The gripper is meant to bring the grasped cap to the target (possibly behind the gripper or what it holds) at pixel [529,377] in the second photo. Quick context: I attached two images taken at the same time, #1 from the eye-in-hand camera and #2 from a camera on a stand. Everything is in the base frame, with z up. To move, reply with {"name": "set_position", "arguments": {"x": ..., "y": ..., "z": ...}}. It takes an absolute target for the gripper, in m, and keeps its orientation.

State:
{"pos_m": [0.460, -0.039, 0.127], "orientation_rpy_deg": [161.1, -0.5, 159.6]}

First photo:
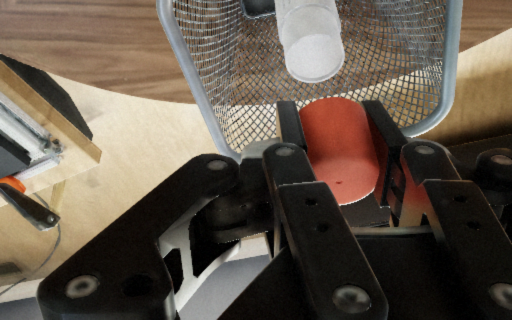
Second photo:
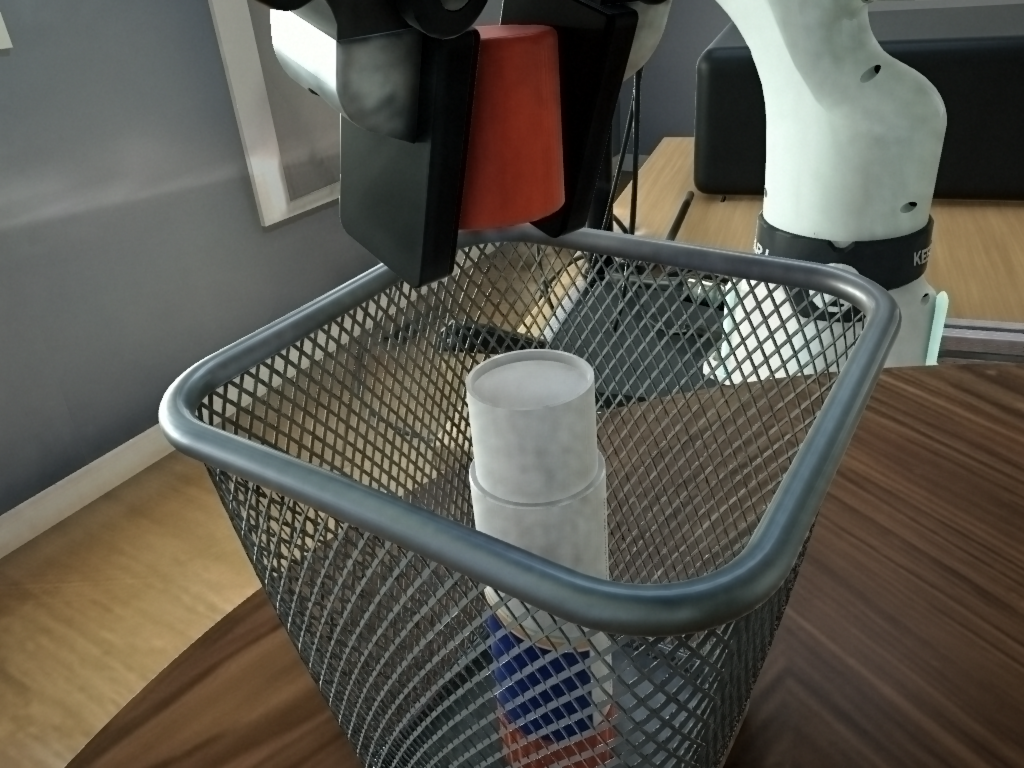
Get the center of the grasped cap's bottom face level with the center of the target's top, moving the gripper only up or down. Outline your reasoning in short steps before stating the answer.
Now at [0.460, -0.039, 0.127]
Move by [0.000, 0.000, -0.031]
x: 0.460 + 0.000 = 0.460
y: -0.039 + 0.000 = -0.039
z: 0.127 - 0.031 = 0.096
Final answer: {"name": "set_position", "arguments": {"x": 0.460, "y": -0.039, "z": 0.096}}
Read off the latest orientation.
[161.1, -0.5, 159.6]
